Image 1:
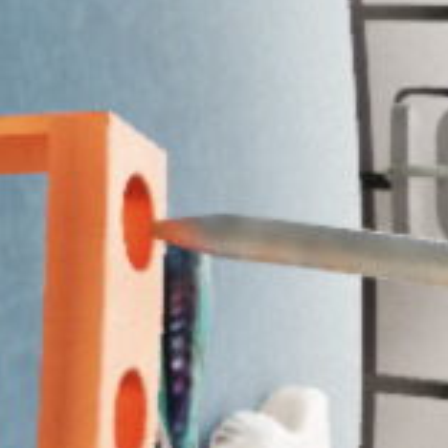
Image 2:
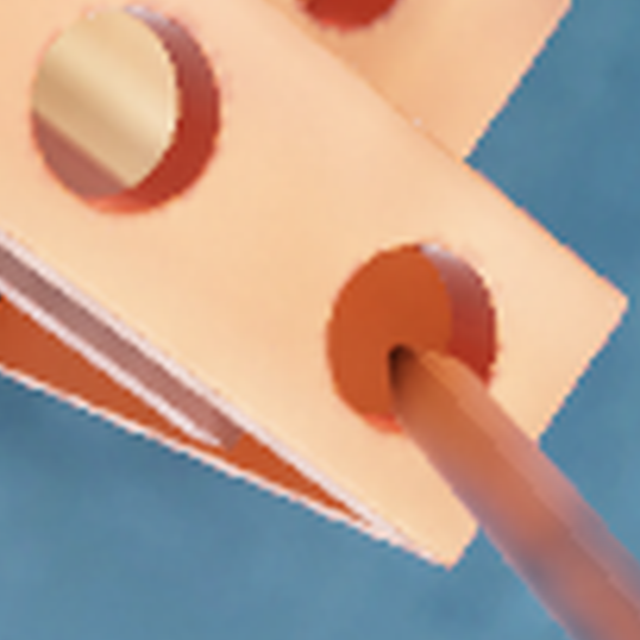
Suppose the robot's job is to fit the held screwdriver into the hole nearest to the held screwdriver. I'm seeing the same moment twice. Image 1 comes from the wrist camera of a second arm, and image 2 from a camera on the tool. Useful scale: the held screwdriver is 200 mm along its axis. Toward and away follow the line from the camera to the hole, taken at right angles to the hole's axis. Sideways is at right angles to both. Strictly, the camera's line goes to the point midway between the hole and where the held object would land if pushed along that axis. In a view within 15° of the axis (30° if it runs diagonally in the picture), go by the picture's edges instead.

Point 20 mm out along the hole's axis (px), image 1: [294, 225]
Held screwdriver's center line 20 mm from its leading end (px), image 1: [306, 245]
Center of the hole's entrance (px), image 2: [415, 339]

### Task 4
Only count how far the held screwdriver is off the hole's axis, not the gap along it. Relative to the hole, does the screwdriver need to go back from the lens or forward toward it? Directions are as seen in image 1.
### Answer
Forward toward the lens, 1.5 mm.

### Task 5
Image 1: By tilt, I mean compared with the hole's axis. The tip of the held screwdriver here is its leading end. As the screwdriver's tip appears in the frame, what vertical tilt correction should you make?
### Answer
Tip tilted down

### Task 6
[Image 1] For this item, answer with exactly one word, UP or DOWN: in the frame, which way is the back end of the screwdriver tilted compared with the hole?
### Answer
DOWN
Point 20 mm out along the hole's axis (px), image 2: [551, 383]
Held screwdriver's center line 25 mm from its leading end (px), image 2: [505, 481]
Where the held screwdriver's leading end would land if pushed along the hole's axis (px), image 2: [396, 356]

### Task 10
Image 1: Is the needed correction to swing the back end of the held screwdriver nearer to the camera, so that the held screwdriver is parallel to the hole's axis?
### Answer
Yes
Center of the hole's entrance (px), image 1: [139, 222]
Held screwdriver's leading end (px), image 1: [149, 229]
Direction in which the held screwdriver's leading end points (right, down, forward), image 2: [-0.31, -0.45, 0.84]
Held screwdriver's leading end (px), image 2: [400, 357]
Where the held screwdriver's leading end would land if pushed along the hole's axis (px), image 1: [143, 229]

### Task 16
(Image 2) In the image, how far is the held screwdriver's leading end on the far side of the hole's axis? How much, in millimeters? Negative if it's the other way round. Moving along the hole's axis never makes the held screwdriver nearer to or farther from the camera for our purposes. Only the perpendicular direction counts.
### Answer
-1.0

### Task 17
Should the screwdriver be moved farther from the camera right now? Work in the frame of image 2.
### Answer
Yes

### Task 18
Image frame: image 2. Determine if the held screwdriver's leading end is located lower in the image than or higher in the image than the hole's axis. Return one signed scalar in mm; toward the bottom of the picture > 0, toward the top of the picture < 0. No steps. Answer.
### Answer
1.4

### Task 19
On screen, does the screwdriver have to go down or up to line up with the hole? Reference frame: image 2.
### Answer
Up

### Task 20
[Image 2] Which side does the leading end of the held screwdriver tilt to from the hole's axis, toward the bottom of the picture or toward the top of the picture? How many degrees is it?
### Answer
12 deg up

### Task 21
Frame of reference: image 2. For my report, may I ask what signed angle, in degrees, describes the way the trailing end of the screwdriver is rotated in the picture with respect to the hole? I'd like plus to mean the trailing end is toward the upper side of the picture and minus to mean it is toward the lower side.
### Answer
-12°
